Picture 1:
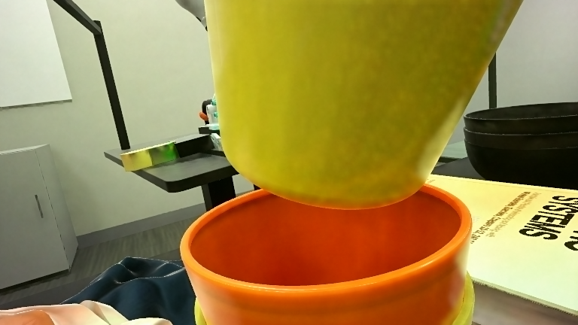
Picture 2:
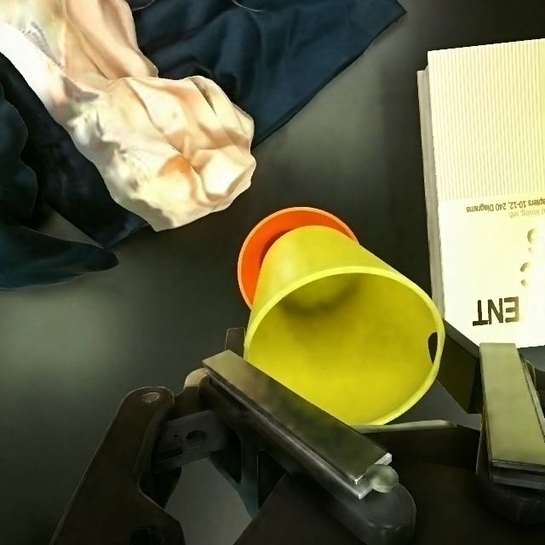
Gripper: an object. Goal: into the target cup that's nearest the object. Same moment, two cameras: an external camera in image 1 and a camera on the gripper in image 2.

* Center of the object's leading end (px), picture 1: [321, 162]
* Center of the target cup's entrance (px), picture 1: [318, 211]
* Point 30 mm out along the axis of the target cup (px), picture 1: [304, 107]
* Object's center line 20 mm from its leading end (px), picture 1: [333, 95]
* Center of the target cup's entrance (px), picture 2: [301, 271]
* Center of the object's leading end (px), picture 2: [310, 270]
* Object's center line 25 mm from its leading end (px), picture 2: [317, 290]
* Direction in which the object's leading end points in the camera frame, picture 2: [-0.07, -0.41, 0.91]
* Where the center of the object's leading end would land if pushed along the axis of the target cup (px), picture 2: [308, 268]
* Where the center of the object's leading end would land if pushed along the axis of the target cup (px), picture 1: [326, 206]

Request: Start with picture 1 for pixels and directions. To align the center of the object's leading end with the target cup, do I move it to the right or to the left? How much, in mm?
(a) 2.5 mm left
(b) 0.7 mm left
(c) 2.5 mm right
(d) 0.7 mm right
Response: a

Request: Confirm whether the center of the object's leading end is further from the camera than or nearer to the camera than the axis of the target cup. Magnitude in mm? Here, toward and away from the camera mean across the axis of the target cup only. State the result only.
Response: 3.6 mm further

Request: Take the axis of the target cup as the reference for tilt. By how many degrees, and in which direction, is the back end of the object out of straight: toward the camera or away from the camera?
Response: 14.0°, toward the camera

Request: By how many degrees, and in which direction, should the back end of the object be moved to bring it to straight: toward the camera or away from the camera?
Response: 14.0°, away from the camera
